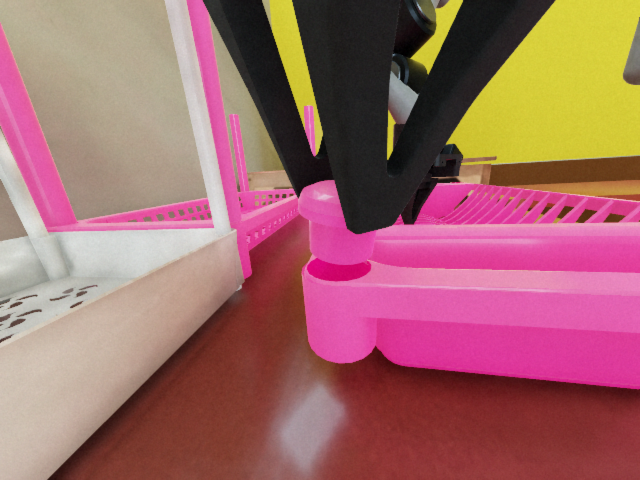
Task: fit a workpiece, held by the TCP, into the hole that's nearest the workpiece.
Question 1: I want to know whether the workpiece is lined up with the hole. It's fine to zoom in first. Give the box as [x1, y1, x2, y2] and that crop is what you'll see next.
[270, 180, 410, 320]
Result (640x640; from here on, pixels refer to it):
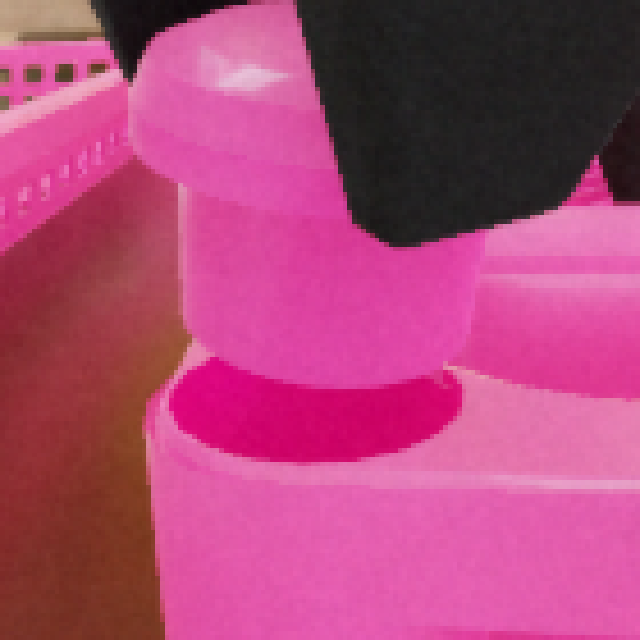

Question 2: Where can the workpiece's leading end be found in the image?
[323, 309]

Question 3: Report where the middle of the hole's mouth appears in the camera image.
[314, 393]

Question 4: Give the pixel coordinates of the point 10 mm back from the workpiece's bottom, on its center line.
[334, 189]

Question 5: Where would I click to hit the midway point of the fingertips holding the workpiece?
[318, 150]

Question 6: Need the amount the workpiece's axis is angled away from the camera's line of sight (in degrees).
62

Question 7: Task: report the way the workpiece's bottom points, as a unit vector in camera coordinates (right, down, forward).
[-0.03, 0.89, 0.45]

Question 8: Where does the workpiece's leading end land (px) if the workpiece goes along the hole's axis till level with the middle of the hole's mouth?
[326, 402]

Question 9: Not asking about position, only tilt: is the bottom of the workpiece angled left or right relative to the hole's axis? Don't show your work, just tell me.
Left

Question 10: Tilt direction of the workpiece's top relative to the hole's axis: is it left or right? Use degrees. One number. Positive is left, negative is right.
-6

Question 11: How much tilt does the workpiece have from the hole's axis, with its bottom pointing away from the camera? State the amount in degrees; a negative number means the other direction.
9

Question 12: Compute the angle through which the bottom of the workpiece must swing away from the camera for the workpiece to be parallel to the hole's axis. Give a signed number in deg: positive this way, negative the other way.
-9

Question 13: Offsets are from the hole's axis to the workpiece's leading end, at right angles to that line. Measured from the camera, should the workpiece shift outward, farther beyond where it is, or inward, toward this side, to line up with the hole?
Outward
